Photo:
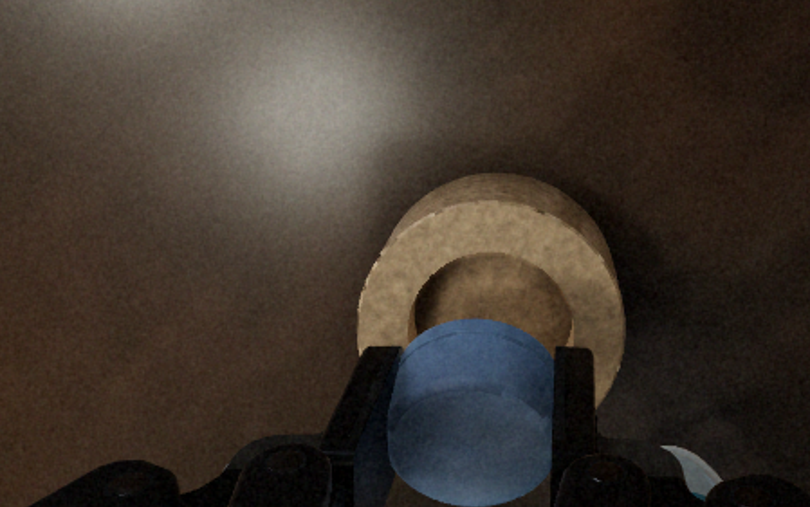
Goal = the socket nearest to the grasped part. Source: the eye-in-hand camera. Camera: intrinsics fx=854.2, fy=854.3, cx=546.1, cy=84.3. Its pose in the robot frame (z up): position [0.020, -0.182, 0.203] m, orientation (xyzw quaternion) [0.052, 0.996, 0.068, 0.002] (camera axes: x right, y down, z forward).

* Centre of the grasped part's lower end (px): (478, 381)
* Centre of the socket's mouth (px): (490, 332)
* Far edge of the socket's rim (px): (479, 409)
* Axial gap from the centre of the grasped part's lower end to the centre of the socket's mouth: 26.4 mm
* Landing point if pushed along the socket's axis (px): (487, 323)

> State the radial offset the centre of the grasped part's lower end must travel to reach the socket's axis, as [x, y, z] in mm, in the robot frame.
[-0.5, 2.1, 0.0]

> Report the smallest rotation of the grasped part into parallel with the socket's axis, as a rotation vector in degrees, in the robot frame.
[17, -3, 0]

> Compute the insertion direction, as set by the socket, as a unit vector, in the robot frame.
[0.00, 0.00, -1.00]

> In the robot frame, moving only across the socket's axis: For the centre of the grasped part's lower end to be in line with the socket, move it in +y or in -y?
+y

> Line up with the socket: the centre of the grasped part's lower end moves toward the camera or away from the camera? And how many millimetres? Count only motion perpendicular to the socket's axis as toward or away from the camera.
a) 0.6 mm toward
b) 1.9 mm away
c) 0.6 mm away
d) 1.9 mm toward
b

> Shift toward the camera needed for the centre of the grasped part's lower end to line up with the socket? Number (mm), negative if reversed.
-1.9

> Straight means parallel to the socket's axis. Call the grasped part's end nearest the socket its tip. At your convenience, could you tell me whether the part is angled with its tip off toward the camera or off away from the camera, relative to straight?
Toward

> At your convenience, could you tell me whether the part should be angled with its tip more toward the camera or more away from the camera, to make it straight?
Away
